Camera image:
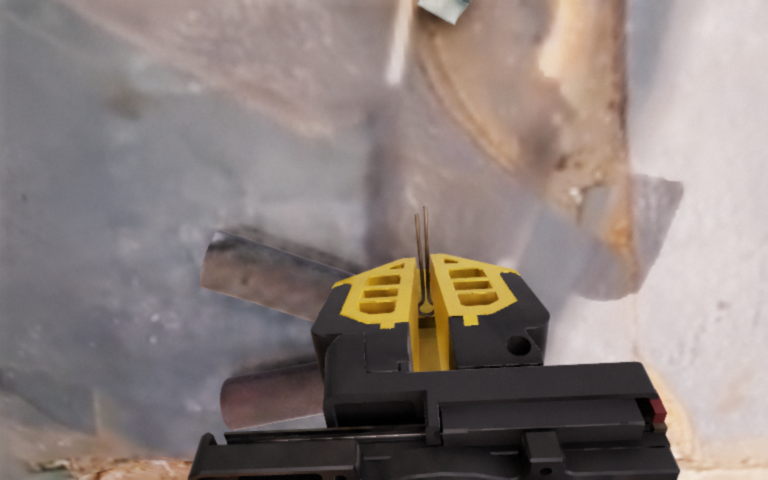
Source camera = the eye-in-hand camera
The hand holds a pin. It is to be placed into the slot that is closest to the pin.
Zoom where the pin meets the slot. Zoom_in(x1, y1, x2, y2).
zoom_in(380, 250, 480, 350)
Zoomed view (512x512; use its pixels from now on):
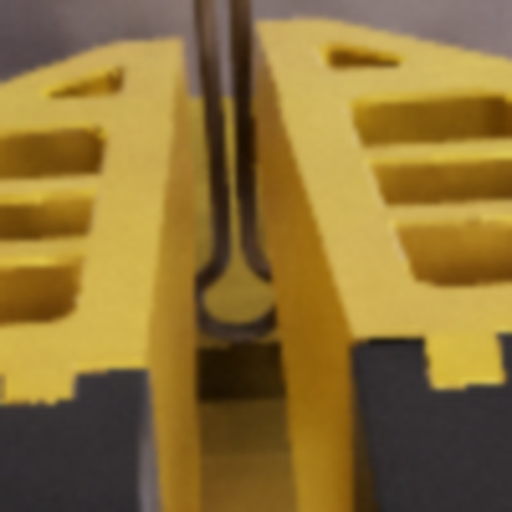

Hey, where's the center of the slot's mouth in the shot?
[266, 369]

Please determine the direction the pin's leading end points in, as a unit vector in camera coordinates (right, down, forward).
[0.09, 0.84, 0.54]

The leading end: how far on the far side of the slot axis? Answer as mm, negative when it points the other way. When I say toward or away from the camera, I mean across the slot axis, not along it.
0.4

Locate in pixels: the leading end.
[241, 340]

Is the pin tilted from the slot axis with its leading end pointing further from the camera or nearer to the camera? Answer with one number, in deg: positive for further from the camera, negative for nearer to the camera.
-9

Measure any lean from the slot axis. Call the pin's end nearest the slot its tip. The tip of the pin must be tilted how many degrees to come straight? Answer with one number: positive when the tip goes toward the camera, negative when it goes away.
-9°

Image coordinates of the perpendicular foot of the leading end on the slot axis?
[265, 343]

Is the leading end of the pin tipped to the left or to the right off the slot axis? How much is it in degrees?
0°

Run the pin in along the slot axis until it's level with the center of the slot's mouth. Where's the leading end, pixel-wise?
[243, 366]

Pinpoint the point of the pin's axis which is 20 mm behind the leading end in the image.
[228, 128]

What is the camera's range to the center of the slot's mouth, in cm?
22.0 cm

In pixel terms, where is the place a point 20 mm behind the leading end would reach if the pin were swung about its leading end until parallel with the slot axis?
[231, 156]
